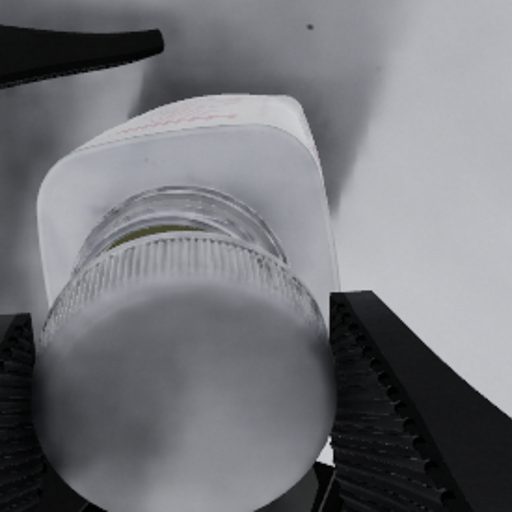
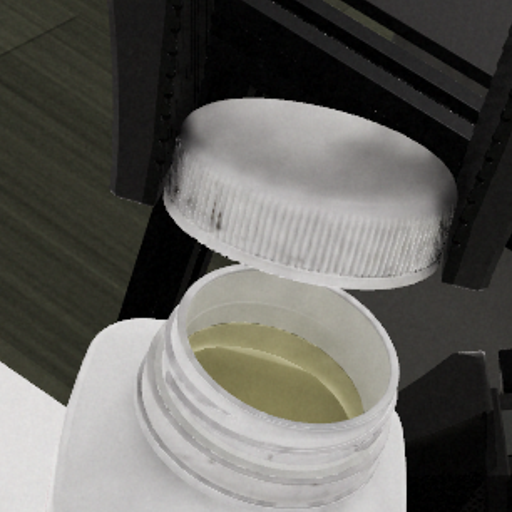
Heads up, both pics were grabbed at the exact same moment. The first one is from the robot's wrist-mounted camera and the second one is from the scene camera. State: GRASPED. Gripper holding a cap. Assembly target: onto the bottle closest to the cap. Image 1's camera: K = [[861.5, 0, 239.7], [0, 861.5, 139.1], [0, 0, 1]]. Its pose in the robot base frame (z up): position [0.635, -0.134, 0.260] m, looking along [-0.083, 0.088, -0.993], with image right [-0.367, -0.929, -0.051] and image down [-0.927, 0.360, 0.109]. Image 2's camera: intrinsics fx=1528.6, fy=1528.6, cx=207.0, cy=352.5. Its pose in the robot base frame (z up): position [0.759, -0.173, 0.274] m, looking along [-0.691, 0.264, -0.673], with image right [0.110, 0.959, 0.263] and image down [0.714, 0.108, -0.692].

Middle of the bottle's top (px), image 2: x=289, y=342
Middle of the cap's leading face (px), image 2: x=302, y=224
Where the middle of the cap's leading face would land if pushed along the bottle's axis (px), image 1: x=201, y=308
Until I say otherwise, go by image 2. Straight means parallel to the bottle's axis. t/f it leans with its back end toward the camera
false
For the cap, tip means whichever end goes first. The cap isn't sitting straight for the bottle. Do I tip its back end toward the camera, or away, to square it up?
Toward
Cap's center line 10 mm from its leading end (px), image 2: x=319, y=158
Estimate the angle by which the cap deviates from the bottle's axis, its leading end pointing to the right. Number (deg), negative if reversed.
7
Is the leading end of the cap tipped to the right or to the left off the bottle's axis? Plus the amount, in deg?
Right, 7°
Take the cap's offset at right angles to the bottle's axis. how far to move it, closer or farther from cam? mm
farther, 3 mm
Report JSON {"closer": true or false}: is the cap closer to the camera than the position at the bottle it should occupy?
{"closer": true}
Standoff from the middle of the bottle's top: 23 mm
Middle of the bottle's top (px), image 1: x=171, y=321
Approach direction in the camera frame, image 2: [-0.26, 0.69, 0.67]
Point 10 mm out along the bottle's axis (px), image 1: x=163, y=342
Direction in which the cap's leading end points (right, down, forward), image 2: [-0.20, 0.87, 0.46]
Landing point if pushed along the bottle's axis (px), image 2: x=255, y=339
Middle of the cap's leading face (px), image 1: x=185, y=359
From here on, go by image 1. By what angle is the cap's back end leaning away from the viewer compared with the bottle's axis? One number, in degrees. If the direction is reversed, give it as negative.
12
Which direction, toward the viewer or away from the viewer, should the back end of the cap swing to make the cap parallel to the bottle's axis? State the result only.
Toward
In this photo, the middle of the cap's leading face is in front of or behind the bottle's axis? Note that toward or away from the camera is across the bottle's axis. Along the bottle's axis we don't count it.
In front
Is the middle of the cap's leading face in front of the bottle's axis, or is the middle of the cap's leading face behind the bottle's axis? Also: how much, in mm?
In front, 4 mm
